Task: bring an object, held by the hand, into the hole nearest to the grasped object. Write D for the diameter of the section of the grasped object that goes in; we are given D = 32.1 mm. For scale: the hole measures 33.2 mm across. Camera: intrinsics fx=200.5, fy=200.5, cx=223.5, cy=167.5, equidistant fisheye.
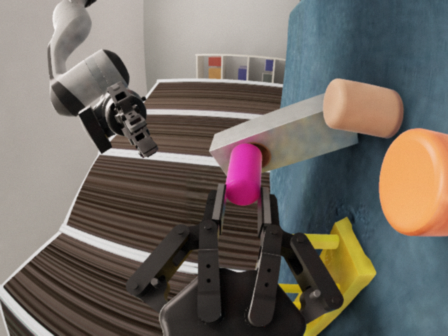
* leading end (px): (246, 156)
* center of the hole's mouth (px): (253, 156)
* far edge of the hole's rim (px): (252, 168)
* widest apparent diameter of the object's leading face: 31 px
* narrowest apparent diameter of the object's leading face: 26 px
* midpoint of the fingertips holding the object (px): (242, 198)
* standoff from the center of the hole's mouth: 2.3 mm
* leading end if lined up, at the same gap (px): (253, 158)
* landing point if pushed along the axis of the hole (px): (246, 155)
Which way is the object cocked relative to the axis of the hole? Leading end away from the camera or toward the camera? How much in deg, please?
away, 4 degrees
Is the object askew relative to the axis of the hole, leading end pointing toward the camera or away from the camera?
away
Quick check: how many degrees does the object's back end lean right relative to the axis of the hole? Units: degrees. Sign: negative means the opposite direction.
+1
